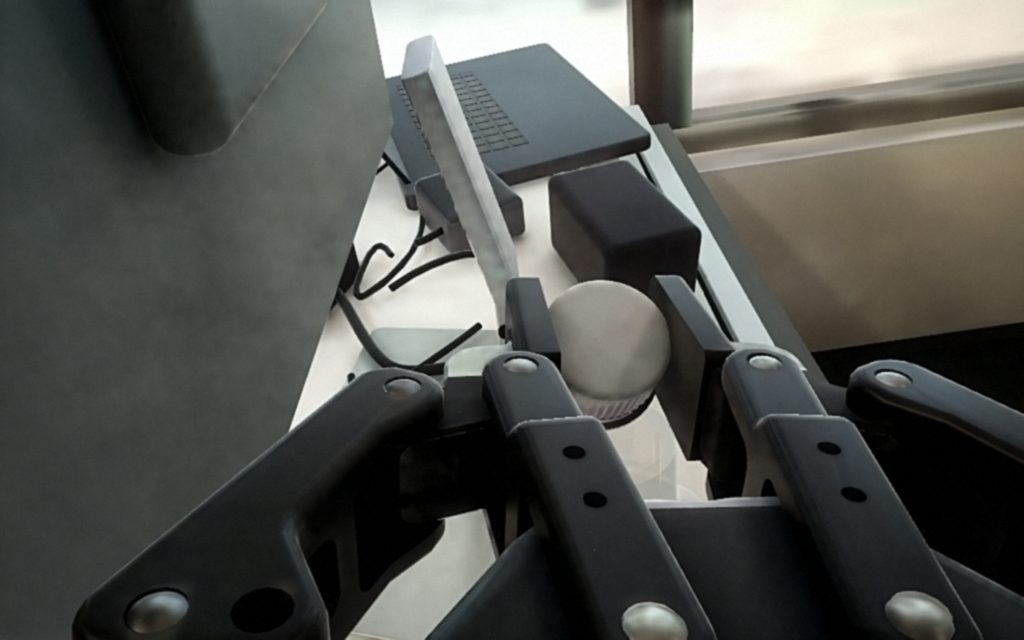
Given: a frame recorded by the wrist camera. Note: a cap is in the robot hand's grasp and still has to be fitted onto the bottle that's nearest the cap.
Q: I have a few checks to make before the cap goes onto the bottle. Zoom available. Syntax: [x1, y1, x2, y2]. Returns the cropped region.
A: [470, 250, 790, 570]
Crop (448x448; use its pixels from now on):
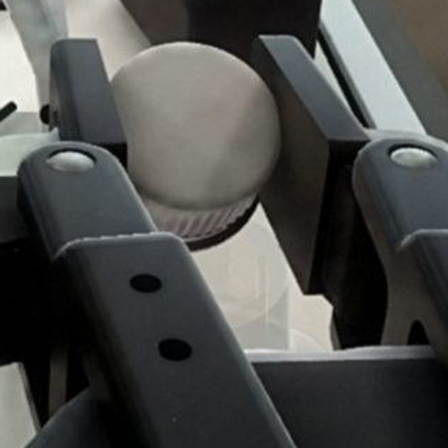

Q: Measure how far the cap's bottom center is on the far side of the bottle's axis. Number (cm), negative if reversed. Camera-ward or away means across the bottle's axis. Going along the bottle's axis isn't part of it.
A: 0.35

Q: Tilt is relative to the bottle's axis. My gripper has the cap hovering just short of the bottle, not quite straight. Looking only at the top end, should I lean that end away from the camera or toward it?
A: Away from the camera.

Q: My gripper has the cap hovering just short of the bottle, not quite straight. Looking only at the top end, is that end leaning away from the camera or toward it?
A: Toward the camera.

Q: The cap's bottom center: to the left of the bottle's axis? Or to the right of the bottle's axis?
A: Left

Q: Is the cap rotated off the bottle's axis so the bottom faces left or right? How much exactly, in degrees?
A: Left, 12 deg

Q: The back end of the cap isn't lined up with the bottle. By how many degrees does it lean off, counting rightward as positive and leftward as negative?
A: +12°
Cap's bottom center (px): (172, 166)
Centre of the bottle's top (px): (200, 270)
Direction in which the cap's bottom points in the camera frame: [-0.08, 0.44, 0.90]
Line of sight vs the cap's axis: 25 deg
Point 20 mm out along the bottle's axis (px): (194, 170)
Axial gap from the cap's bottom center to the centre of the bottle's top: 1.81 cm
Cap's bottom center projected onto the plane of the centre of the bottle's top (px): (178, 256)
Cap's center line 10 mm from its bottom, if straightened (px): (168, 112)
